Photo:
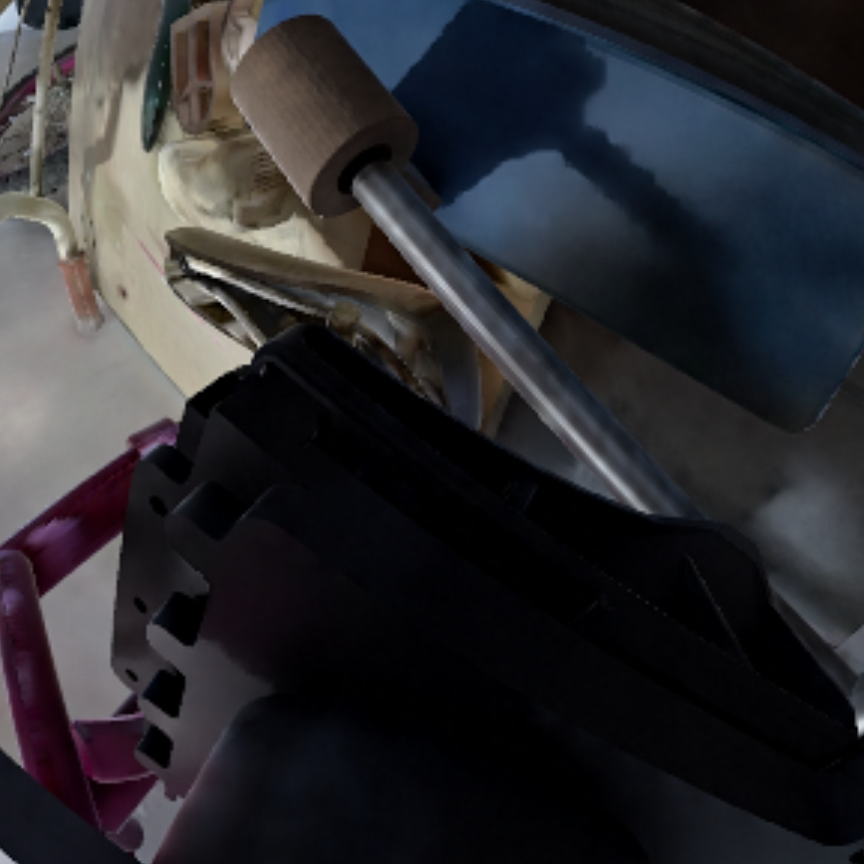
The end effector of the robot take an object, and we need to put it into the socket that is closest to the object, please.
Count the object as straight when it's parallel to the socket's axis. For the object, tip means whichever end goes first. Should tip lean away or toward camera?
toward

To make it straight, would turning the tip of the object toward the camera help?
Yes
